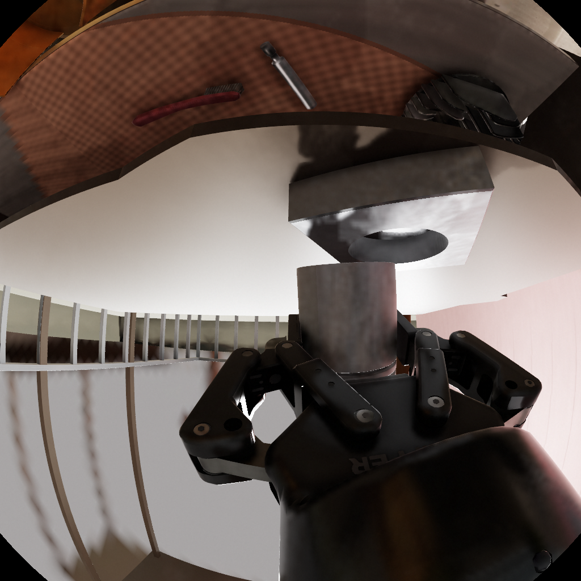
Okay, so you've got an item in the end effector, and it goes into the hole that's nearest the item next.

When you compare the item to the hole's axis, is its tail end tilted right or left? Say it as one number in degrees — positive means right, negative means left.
-0.4
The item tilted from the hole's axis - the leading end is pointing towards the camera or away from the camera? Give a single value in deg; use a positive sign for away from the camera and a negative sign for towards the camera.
-13.3
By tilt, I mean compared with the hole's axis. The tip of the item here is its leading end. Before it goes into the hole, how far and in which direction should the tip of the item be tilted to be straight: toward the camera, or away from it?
13.3° away from the camera
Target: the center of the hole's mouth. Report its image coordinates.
(398, 249)
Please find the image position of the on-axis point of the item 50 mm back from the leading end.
(348, 348)
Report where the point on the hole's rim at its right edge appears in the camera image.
(447, 246)
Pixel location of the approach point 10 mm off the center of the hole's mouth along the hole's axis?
(400, 265)
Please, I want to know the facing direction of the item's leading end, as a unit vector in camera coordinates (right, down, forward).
[-0.05, -1.00, -0.03]
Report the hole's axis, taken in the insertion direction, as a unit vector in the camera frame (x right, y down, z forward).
[0.01, -0.98, 0.19]
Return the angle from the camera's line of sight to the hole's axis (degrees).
70.7°
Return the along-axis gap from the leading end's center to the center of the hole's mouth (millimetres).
8 mm
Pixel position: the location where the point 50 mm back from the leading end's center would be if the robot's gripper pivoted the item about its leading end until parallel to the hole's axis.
(347, 351)
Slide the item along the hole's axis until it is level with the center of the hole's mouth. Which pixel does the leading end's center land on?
(345, 253)
